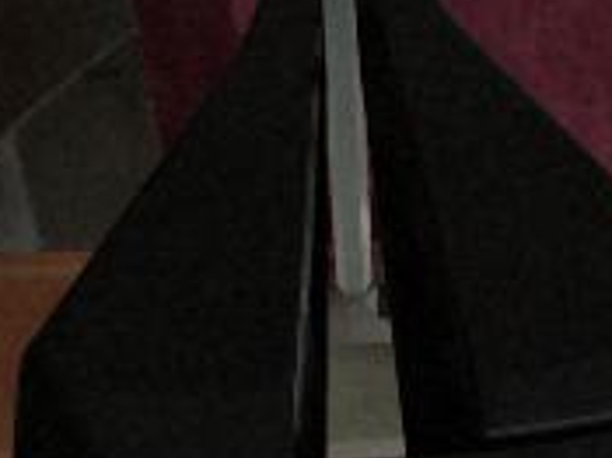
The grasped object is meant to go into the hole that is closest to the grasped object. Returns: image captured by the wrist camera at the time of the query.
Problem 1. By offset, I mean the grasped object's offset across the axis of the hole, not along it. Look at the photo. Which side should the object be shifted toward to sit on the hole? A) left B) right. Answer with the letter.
B

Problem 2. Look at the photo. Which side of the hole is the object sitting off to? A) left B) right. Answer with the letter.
A

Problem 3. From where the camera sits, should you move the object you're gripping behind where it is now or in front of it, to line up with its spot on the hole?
In front

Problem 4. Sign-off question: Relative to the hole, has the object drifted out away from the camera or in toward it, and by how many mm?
Out away from the camera, 4 mm
